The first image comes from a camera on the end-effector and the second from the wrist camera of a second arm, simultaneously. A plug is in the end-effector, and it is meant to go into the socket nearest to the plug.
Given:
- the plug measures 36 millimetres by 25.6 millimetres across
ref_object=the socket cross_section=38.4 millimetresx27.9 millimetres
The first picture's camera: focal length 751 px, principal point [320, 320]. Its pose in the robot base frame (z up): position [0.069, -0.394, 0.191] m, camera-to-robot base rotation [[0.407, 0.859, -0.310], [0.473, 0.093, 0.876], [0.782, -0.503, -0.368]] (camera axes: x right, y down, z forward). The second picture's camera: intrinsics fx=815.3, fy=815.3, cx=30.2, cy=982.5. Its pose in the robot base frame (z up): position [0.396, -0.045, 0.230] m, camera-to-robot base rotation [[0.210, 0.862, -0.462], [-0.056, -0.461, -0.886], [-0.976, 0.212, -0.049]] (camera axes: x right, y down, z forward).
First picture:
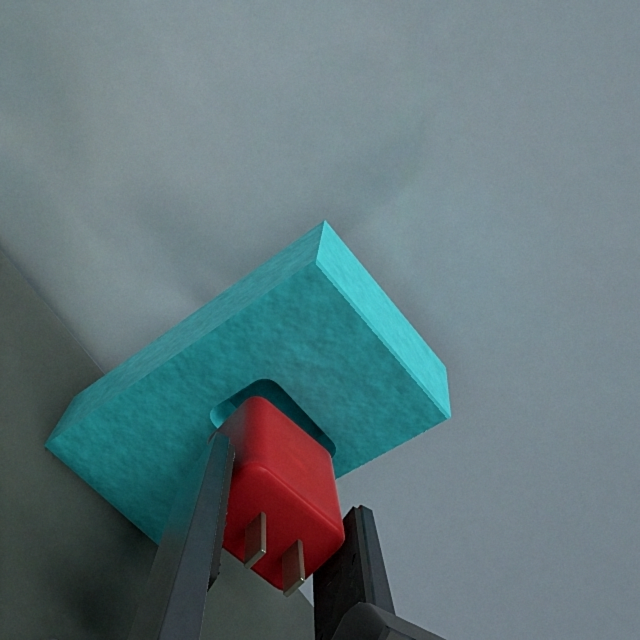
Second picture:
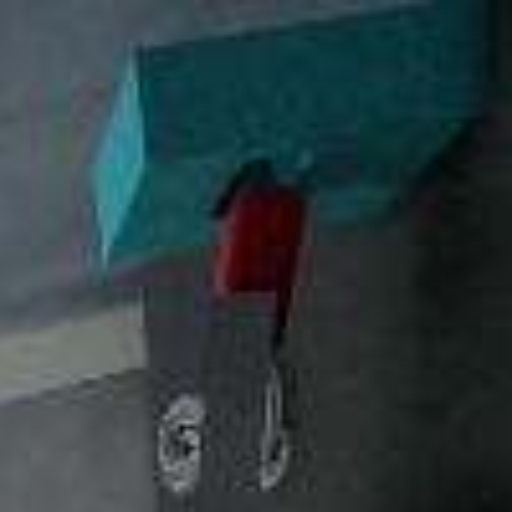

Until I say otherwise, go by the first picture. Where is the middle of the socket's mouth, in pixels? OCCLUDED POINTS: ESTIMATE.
[273, 433]

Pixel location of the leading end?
[269, 450]

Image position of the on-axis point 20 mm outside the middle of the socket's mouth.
[264, 474]

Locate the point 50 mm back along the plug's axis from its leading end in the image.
[271, 539]

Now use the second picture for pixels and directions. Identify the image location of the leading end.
[265, 206]

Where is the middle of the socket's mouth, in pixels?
[258, 186]

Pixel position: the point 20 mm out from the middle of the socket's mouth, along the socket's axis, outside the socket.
[263, 253]

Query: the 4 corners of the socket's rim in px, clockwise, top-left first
[241, 162], [318, 149], [274, 208], [206, 220]

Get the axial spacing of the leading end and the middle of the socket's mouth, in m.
0.0064 m

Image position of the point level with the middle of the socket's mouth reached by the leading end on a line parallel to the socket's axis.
[263, 184]

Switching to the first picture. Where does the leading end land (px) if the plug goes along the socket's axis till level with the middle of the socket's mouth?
[272, 437]

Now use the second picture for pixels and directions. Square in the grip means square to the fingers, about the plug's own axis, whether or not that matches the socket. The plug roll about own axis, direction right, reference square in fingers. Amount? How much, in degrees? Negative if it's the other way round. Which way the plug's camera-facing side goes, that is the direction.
12

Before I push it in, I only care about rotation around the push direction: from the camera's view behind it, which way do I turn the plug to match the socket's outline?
Clockwise

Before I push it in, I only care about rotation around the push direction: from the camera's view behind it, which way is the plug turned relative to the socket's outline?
Counterclockwise

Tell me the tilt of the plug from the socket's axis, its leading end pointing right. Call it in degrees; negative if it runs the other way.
15

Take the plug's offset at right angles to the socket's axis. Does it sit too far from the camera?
No.

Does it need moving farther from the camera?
Yes.

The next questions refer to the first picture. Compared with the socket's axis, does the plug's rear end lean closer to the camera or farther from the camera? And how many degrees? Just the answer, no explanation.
Closer, 14°

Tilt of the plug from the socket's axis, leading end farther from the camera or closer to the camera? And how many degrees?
Farther, 14°

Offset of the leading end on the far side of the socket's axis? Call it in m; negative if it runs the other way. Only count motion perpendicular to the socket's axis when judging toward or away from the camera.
0.0018

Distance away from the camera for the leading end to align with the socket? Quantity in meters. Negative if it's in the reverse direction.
-0.0018
